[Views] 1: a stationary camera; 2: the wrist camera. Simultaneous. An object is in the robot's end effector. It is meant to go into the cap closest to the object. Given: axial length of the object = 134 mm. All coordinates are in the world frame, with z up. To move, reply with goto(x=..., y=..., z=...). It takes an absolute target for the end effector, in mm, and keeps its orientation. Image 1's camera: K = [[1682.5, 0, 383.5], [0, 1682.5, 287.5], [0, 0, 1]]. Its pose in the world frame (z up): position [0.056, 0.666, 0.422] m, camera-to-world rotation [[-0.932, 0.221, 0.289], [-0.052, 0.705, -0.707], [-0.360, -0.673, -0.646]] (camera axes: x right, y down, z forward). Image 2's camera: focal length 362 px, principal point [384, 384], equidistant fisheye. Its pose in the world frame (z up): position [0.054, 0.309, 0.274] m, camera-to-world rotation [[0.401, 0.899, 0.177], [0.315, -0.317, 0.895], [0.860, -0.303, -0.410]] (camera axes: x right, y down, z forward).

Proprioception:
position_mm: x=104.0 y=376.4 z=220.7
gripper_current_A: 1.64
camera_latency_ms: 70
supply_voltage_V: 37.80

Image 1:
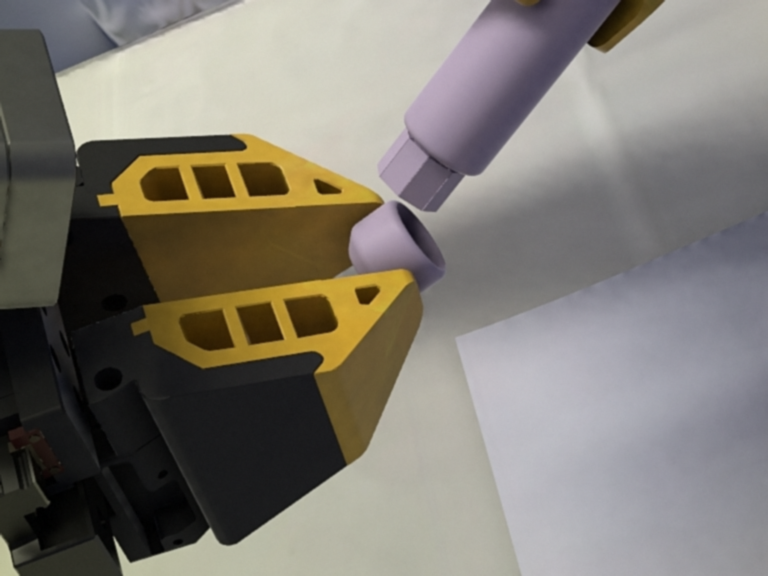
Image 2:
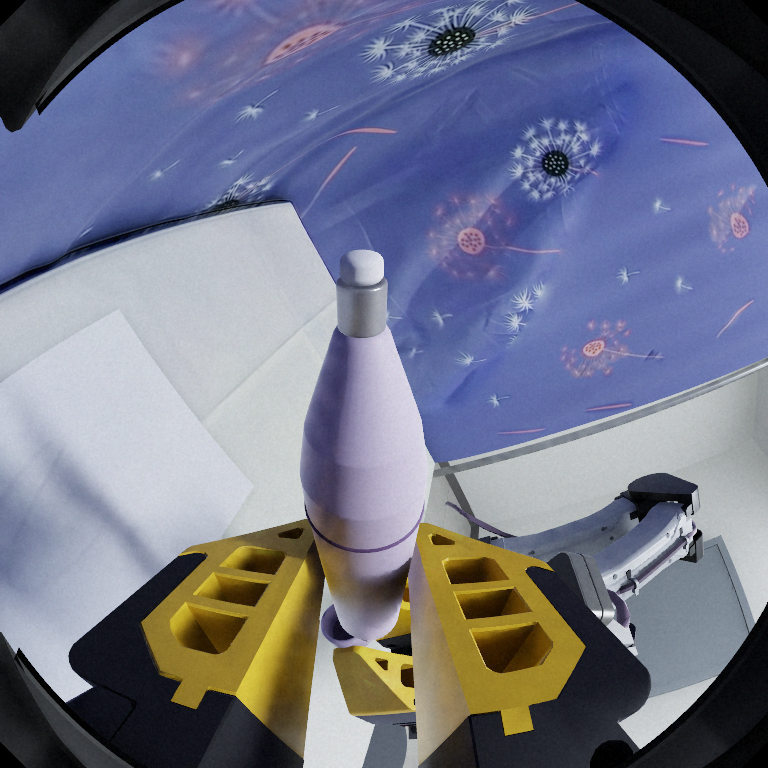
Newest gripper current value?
1.64 A
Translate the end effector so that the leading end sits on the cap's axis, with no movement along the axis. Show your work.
Now at x=104.0 y=376.4 z=220.7
Move by x=-3.3 y=0.0 z=-12.3
x: 104.0 - 3.3 = 100.7
y: 376.4 + 0.0 = 376.4
z: 220.7 - 12.3 = 208.4
Final answer: goto(x=100.7, y=376.4, z=208.4)
